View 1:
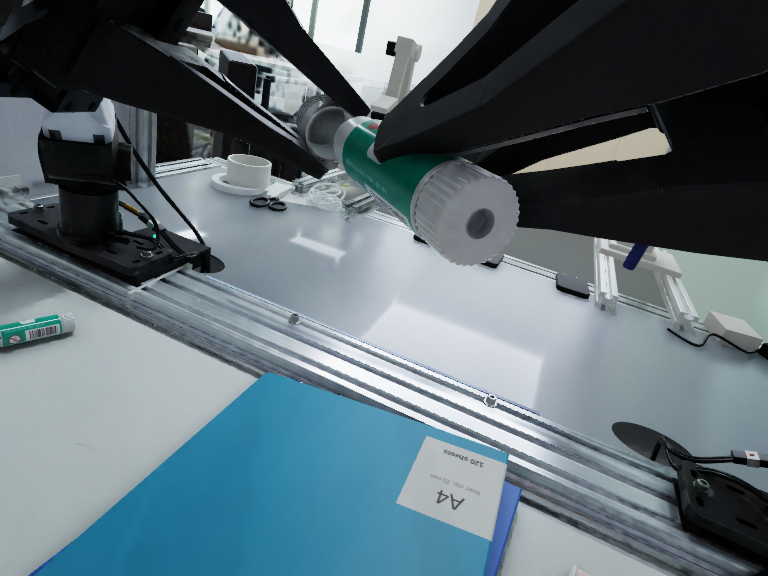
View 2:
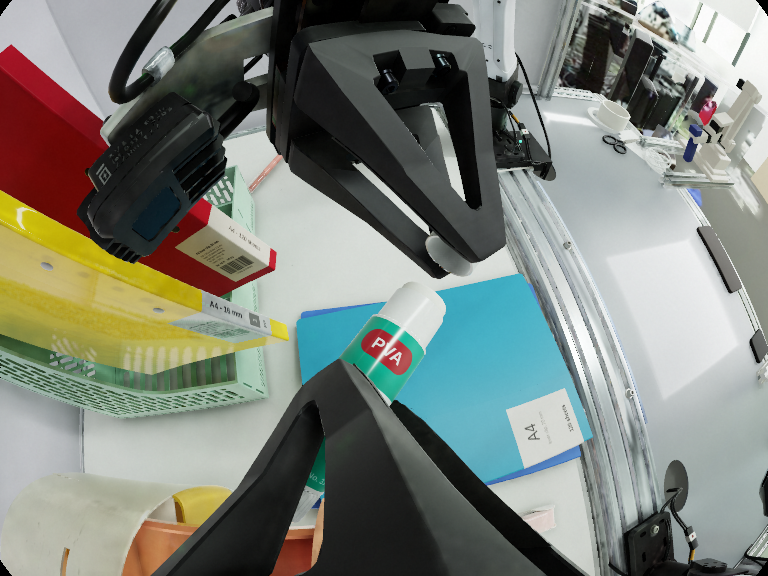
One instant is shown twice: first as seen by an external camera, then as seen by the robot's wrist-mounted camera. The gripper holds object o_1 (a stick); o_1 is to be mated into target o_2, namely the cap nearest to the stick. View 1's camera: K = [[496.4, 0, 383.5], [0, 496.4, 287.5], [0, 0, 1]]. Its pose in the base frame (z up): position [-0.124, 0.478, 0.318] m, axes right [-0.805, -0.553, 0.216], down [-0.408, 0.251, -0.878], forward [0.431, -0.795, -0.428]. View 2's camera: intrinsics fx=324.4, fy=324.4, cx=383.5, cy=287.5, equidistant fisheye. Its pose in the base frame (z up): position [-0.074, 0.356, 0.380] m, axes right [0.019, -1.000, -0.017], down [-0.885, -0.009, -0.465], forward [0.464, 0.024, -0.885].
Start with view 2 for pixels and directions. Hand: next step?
Tilt the stick's tail end 2 deg left and 5 deg away from the camera, pivoting on its leading end. Shift the stick 2 mm left and 4 mm away from the camera. Then slide it straight in.
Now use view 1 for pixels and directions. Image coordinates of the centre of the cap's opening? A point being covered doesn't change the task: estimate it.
[332, 134]
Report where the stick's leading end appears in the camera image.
[356, 142]
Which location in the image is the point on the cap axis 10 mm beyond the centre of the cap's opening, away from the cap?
[339, 142]
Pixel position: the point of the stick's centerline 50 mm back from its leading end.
[423, 186]
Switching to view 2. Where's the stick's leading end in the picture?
[425, 297]
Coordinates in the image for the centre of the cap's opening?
[448, 256]
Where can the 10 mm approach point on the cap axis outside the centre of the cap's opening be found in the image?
[432, 277]
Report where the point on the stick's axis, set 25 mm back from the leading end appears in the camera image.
[379, 361]
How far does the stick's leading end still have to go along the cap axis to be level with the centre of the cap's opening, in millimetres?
19 mm
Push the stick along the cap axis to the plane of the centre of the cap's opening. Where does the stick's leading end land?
[457, 257]
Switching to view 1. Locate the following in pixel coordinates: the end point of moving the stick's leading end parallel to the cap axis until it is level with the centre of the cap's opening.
[342, 127]
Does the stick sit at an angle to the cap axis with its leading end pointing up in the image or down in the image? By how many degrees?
Down, 3 deg
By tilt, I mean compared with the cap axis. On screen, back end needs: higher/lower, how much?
Lower, 3°
